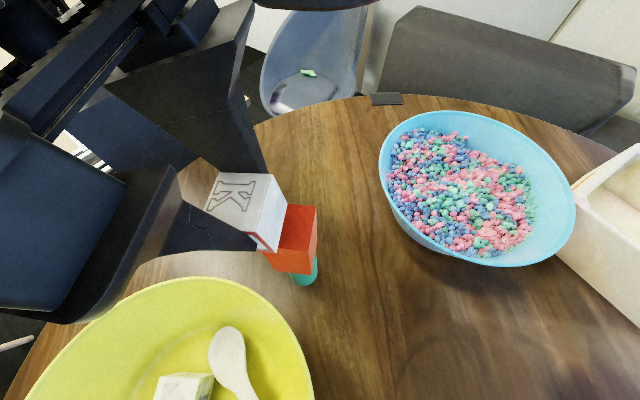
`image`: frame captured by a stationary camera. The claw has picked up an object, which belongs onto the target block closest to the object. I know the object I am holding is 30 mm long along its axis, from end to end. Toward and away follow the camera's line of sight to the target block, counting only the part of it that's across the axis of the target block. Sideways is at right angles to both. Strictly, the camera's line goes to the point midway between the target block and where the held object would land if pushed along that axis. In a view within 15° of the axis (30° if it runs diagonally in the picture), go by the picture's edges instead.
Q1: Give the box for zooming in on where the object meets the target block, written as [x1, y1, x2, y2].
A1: [130, 140, 340, 350]
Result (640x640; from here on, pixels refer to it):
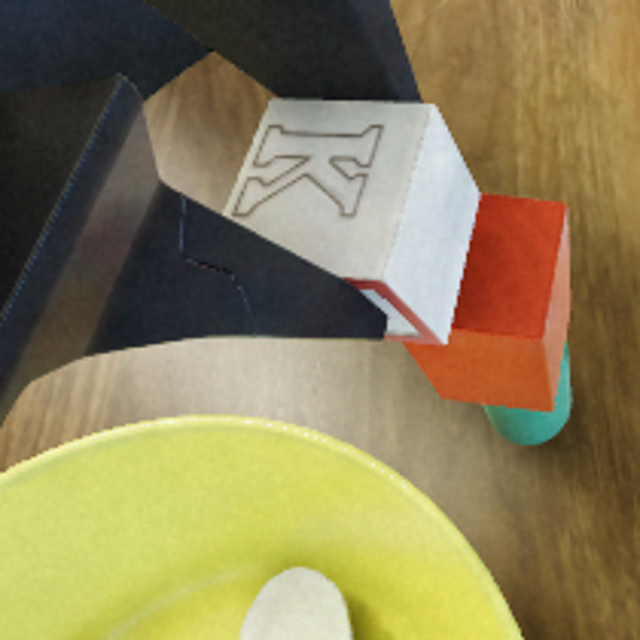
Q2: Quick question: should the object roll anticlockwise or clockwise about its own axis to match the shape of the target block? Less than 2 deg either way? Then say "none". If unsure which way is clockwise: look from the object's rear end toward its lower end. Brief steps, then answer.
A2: Across its lower end, its midline runs from (369, 339) to (411, 190)
Matched to the target block, that would run from (369, 338) to (411, 190)
So it's rolled about 1° anticlockwise
Final answer: none
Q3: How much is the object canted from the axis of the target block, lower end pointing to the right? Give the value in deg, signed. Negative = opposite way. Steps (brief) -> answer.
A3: Lower end at (391, 260)
30 mm back along its center line: (322, 180)
If it were straight, that would be at (348, 179)
The difference has a component of 24.9 px to the left
At about 6.99 px/mm, that's 24.9 / 6.99 = 3.6 mm
Its rear end leans asin(3.6 / 30) = 7° that way, so its lower end points to the right
Final answer: 7
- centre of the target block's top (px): (480, 257)
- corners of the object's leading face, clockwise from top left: (343, 185), (481, 194), (447, 346), (295, 331)
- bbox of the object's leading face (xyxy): [295, 185, 481, 346]
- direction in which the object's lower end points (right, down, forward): [0.12, 0.49, 0.86]
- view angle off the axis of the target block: 25 deg
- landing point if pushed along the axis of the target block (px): (396, 269)
